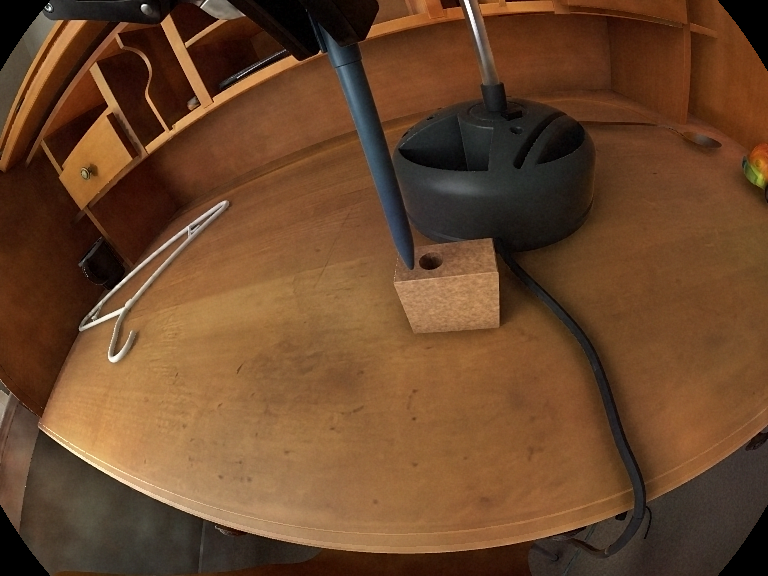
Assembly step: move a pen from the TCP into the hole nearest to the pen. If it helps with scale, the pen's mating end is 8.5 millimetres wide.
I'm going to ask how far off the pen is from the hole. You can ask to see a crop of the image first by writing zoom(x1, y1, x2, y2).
zoom(370, 220, 470, 320)
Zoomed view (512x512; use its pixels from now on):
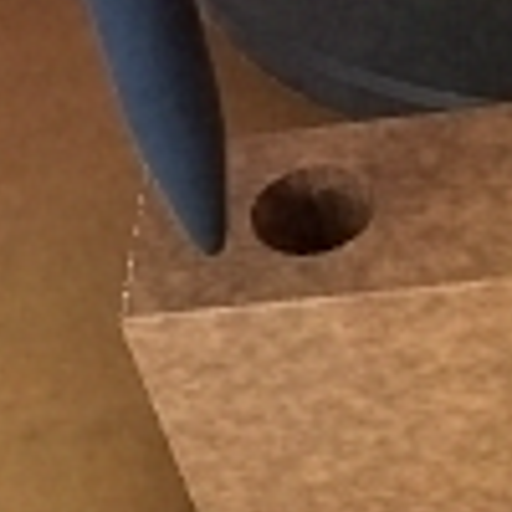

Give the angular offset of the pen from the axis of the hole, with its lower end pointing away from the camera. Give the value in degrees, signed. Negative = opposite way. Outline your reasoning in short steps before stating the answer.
If it were straight, the pen would be seen about 47° from end-on
It's seen about 47° from end-on
Its back end leans 47 - 47 = 0°
So: 0

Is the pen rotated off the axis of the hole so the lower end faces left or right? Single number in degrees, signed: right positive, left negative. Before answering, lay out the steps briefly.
Lower end at [213, 250]
20 mm back along its center line: [164, 79]
If it were straight, that would be at [156, 81]
The difference has a component of 8.2 px right
At about 12.08 px/mm, that's 8.2 / 12.08 = 0.7 mm
Its back end leans asin(0.7 / 20) = 2° that way, so its lower end points left
So: -2

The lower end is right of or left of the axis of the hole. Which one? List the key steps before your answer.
Lower end at [213, 250], hole at [313, 209]
Gap along the axis ≈ 2.9 mm
Pushed straight in, it lands at [221, 272]
Its miss has a component of 106.5 px left
Scale that way ≈ 10.69 px/mm
Offset = 106.5 / 10.69 = 10.0 mm
So: left

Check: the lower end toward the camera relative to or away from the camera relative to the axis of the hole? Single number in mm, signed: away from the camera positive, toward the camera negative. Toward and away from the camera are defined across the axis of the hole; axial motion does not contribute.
-4.7
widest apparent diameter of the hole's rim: 130 px
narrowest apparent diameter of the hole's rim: 87 px
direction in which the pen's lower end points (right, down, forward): [0.26, 0.67, 0.70]
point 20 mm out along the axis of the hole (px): [268, 43]
